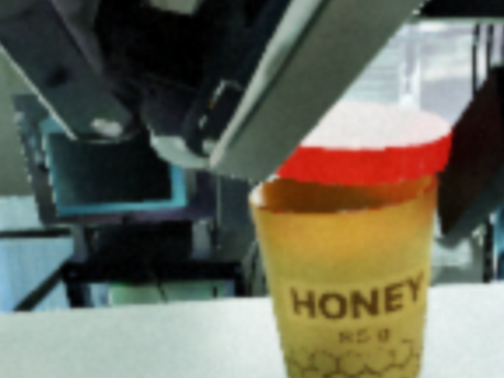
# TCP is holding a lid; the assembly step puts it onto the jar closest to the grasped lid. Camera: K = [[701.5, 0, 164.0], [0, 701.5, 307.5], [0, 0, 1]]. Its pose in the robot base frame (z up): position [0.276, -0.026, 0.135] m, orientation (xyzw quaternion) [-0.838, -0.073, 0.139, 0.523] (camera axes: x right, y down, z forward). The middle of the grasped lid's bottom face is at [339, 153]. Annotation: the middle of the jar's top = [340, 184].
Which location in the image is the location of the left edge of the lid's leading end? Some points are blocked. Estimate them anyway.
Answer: [235, 150]
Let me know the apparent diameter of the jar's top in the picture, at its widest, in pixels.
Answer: 191
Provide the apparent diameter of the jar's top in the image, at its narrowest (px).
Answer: 52
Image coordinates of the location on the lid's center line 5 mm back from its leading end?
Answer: [341, 133]
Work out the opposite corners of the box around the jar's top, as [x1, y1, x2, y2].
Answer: [248, 159, 438, 214]
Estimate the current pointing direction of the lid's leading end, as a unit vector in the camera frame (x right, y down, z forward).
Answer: [0.02, 0.89, 0.46]
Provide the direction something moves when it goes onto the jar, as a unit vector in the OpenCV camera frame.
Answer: [0.16, 0.90, 0.41]
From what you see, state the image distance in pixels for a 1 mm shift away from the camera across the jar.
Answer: 1.2
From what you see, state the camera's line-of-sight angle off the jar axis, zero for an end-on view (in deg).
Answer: 74
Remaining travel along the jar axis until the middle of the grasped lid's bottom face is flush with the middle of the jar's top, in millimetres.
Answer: 7.7 mm
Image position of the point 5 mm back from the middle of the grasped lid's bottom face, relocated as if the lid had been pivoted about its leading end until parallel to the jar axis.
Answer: [337, 133]
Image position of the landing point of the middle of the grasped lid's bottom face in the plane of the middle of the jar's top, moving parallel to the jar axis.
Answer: [340, 184]
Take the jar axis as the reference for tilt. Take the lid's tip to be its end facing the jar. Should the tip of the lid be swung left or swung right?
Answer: It should be swung right.
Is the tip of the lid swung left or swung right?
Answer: It's swung left.
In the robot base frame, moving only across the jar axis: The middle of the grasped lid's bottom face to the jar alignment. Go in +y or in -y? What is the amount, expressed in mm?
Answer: Hard to tell from this view: probably between 5.0 mm -y and 8.0 mm +y. I'd look again from closer, or from another side.
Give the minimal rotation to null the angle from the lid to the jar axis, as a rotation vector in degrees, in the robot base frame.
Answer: [-1, -8, 0]
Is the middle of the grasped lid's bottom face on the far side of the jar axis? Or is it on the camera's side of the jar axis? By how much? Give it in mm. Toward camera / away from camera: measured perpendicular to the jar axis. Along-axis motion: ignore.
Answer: Unclear from this view: somewhere between 7.0 mm to the camera's side and 6.0 mm to the far side. A closer look or another angle would help.
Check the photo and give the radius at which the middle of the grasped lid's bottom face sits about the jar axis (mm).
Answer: 0.2
